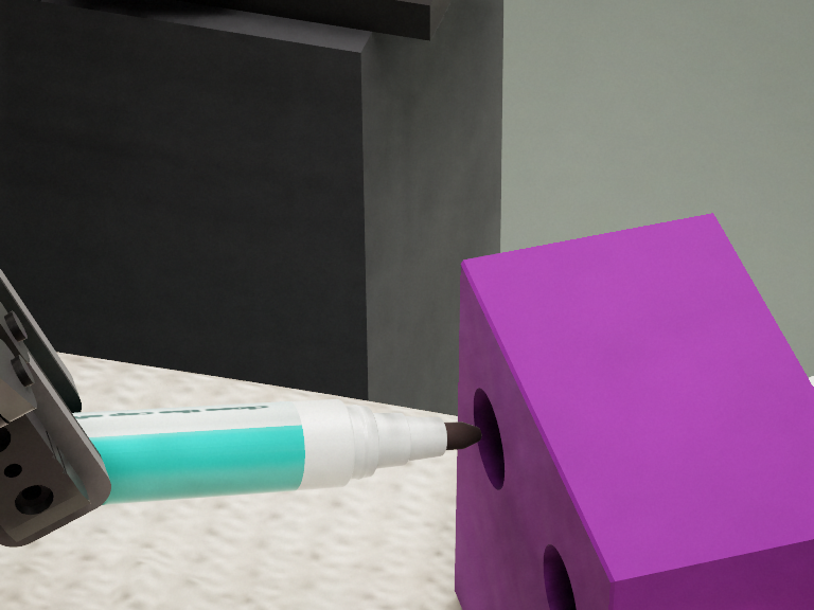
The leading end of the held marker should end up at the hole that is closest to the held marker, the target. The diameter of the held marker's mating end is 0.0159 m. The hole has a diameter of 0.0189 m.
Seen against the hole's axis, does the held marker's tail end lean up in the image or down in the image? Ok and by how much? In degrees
up, 7°
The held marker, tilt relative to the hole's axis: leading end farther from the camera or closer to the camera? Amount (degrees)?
farther, 8°
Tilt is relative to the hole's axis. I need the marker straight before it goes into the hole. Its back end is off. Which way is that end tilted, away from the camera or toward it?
Toward the camera.
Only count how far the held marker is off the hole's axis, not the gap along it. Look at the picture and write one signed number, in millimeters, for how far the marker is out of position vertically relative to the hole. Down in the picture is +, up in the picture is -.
-1 mm
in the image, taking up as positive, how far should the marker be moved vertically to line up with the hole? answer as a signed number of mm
-1 mm
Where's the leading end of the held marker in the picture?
(480, 434)
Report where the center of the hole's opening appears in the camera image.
(488, 439)
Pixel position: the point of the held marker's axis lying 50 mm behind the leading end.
(215, 451)
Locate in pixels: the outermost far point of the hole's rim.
(477, 441)
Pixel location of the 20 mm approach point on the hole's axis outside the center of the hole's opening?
(382, 460)
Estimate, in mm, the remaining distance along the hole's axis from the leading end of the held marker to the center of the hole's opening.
2 mm
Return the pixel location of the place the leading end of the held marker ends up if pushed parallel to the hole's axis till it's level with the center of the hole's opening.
(489, 432)
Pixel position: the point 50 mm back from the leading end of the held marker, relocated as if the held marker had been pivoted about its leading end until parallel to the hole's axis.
(211, 488)
